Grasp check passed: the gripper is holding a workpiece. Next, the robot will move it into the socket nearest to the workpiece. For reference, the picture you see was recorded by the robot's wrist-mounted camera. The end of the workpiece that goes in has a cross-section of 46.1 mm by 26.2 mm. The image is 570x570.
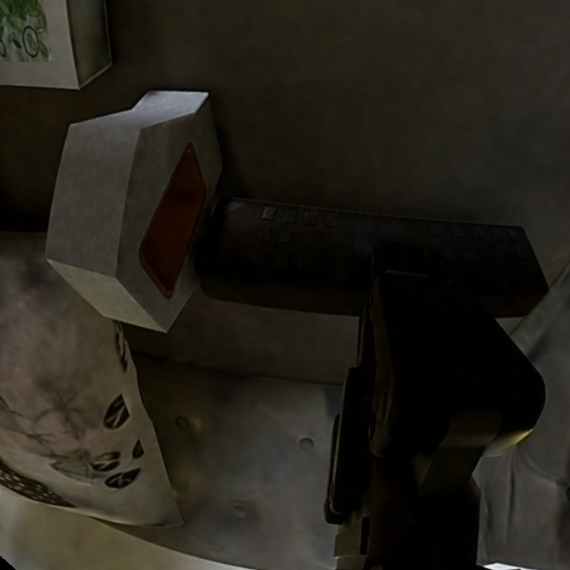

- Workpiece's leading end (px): (208,245)
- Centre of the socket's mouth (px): (178,219)
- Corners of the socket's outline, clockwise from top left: (189,145), (205,195), (170,295), (140,253)
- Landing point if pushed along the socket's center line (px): (204,244)
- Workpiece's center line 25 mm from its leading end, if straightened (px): (259,251)
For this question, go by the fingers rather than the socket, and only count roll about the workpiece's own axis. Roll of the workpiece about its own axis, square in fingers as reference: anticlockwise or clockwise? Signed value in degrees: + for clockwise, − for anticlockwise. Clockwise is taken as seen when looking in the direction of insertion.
-8
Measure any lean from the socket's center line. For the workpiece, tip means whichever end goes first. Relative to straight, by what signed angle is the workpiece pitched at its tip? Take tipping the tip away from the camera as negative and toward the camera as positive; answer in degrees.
+4°
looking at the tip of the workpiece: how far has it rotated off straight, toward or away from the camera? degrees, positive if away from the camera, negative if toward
-4°
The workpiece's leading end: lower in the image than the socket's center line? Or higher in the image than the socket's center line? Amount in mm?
Lower, 9 mm
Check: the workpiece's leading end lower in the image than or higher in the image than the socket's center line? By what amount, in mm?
Lower, 9 mm
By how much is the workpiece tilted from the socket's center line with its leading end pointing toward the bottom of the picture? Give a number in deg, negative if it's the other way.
-1
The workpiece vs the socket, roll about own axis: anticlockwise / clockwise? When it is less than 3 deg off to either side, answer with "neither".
Clockwise
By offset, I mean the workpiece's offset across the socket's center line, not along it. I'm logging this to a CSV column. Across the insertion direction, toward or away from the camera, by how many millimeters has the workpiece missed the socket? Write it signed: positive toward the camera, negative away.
-33
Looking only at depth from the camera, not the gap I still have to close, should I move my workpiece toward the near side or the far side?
Toward the near side.
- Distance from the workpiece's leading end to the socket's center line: 35 mm
